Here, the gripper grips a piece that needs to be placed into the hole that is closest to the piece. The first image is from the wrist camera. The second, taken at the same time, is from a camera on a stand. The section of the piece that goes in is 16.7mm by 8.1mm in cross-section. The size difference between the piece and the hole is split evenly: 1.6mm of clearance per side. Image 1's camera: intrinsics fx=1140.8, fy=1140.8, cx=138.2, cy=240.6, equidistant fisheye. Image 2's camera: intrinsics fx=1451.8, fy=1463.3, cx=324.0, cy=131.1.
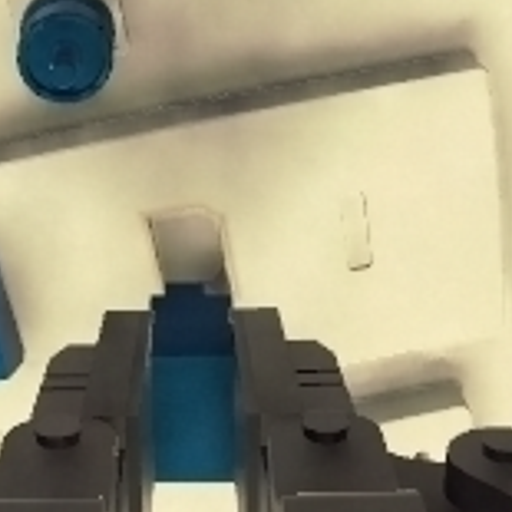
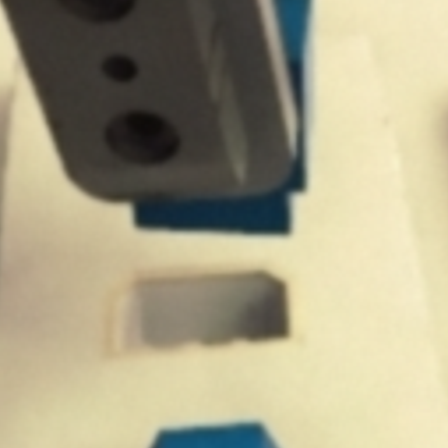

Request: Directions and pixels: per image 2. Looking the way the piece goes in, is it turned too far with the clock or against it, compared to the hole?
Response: With it
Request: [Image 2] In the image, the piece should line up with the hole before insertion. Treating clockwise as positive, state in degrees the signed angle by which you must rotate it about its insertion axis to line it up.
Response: -10°
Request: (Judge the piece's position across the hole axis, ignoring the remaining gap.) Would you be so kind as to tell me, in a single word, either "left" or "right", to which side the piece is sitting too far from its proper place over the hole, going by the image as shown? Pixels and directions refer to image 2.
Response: right
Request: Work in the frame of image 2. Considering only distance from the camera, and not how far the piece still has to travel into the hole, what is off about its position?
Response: It is too close to the camera
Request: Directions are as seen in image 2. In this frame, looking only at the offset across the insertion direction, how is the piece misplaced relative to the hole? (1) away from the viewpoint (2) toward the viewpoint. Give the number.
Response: 2
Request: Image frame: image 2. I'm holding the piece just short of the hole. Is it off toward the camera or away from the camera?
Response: It's off toward the camera.
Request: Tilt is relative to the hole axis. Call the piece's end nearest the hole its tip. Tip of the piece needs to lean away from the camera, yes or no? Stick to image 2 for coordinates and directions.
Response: No
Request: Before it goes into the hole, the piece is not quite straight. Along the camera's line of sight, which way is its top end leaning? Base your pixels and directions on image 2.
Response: Toward the camera
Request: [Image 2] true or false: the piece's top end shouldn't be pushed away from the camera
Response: false
